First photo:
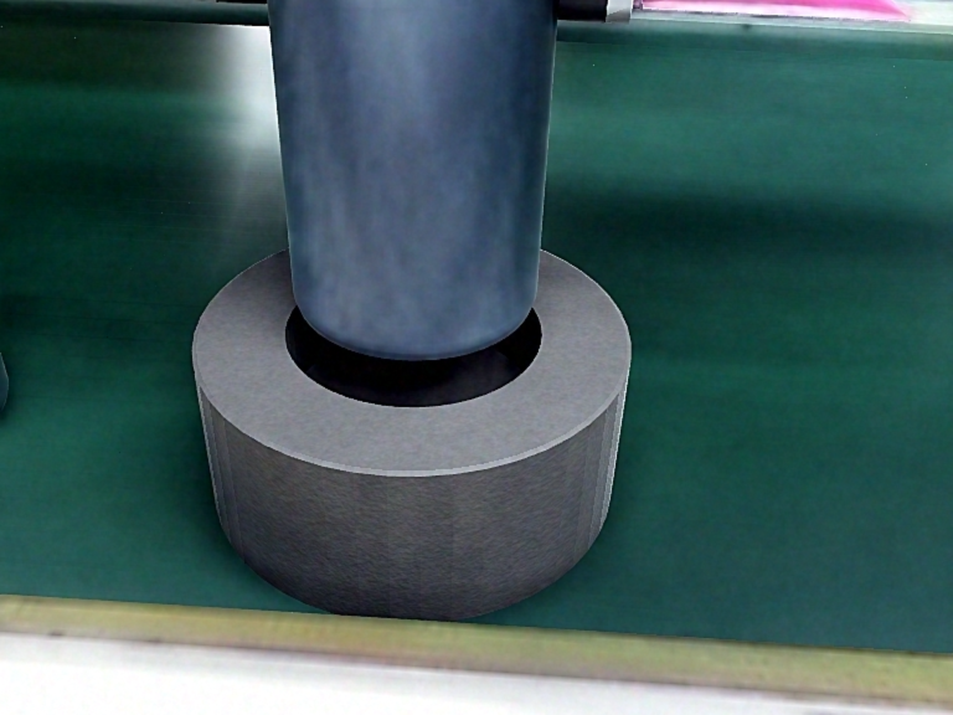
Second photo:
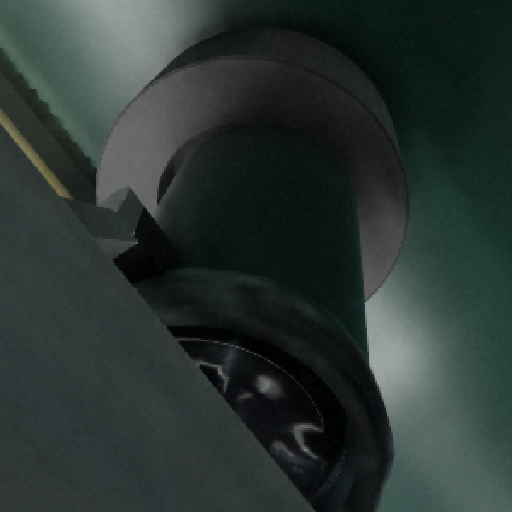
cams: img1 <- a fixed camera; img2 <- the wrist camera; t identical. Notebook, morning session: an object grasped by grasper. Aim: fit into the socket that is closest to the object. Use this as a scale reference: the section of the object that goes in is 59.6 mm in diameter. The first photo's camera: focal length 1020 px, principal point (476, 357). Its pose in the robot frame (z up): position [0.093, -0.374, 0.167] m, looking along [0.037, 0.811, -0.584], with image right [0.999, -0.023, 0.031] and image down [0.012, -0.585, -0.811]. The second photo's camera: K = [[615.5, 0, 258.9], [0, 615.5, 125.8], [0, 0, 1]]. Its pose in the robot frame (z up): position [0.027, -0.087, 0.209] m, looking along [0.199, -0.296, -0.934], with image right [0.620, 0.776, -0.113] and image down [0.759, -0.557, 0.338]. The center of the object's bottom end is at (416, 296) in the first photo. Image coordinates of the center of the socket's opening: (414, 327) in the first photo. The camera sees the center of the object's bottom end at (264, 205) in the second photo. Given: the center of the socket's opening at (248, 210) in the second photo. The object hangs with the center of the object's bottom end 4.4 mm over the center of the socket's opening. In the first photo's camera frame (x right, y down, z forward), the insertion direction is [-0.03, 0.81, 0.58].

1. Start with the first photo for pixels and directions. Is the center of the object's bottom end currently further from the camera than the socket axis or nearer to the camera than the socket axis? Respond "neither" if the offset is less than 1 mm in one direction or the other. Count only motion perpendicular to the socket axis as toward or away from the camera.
further
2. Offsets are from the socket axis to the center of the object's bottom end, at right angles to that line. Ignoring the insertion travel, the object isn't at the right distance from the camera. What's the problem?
It's too far from the camera.
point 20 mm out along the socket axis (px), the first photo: (413, 256)
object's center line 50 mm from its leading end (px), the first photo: (414, 103)
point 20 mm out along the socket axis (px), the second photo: (239, 241)
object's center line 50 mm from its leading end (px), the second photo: (243, 297)
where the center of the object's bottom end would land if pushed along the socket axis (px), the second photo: (266, 199)
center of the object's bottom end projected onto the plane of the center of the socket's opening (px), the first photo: (416, 310)
